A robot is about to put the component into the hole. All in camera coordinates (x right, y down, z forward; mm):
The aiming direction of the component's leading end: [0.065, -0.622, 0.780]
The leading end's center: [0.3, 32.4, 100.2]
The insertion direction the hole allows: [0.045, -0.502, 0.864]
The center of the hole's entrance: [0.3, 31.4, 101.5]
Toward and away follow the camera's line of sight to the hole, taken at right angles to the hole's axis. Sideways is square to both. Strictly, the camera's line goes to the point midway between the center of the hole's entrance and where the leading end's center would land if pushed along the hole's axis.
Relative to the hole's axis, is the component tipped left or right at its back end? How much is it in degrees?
left, 0.9 deg
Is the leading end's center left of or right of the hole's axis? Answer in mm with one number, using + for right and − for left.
0.1
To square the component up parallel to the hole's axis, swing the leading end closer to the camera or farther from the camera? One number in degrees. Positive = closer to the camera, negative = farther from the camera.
-8.4
